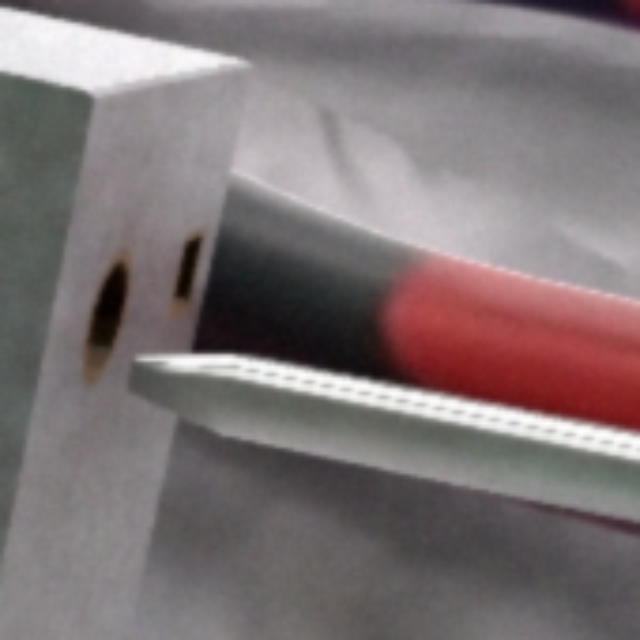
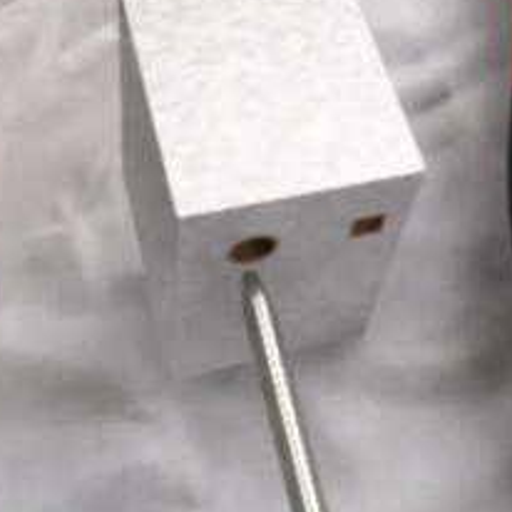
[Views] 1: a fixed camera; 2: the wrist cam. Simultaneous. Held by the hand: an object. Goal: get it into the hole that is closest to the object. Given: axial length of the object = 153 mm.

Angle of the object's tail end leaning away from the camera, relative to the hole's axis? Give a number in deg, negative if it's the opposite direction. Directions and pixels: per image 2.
-5

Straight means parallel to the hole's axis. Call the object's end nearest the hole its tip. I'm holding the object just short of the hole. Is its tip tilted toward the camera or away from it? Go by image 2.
Away from the camera.
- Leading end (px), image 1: (134, 374)
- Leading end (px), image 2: (249, 274)
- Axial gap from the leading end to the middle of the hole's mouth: 3 mm
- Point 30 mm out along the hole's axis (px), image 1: (600, 446)
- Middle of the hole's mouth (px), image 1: (107, 316)

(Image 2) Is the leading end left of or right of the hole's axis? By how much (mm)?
Left, 2 mm

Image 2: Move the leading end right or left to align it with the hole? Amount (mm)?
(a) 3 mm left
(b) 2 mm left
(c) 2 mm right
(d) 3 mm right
c
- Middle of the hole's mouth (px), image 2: (253, 249)
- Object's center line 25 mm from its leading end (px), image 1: (551, 459)
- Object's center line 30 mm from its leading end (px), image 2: (294, 449)

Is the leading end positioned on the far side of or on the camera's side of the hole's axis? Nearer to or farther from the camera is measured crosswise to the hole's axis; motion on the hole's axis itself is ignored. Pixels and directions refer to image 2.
Far side

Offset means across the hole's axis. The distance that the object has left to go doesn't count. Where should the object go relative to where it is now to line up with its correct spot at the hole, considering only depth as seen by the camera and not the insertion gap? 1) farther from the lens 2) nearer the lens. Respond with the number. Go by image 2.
2
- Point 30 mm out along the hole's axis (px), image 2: (304, 427)
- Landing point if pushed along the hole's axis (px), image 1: (93, 363)

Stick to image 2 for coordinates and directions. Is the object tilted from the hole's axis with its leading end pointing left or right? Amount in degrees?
Right, 1°

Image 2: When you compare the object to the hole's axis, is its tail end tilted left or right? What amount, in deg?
Left, 1°
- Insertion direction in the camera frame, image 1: [-0.92, -0.25, 0.30]
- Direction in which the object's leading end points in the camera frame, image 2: [-0.30, -0.73, 0.61]
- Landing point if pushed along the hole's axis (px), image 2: (245, 259)
